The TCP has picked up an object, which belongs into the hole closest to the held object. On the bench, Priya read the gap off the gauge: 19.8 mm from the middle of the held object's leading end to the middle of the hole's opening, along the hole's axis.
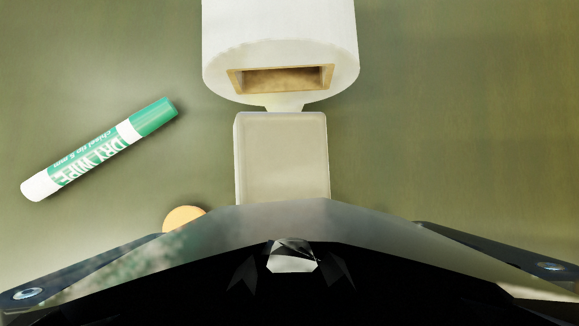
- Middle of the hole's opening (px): (281,80)
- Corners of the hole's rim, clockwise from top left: (233,71), (327,65), (322,88), (242,93)
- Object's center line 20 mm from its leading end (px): (279,154)
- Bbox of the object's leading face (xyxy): [233, 111, 325, 122]
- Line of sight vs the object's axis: 78°
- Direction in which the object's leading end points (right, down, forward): [-0.05, -1.00, 0.07]
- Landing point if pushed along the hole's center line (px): (275,82)
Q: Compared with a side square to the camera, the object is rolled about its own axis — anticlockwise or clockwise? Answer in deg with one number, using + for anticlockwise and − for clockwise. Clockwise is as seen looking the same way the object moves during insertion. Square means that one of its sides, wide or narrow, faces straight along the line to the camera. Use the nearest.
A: -12
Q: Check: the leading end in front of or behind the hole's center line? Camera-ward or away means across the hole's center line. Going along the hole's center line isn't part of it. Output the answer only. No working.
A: Behind
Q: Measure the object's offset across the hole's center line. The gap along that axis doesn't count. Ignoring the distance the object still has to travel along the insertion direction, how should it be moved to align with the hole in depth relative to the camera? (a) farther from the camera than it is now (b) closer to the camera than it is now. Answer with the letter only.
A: b
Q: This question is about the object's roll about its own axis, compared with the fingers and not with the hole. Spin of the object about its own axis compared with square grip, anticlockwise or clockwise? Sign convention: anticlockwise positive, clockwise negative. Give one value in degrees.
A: -13
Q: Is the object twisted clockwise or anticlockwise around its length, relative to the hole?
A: Clockwise
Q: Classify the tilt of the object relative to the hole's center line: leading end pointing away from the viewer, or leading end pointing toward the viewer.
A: Toward
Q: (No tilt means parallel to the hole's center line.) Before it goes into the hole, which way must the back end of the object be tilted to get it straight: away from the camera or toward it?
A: The back end must be tilted 6° toward the camera.
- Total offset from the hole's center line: 4.3 mm
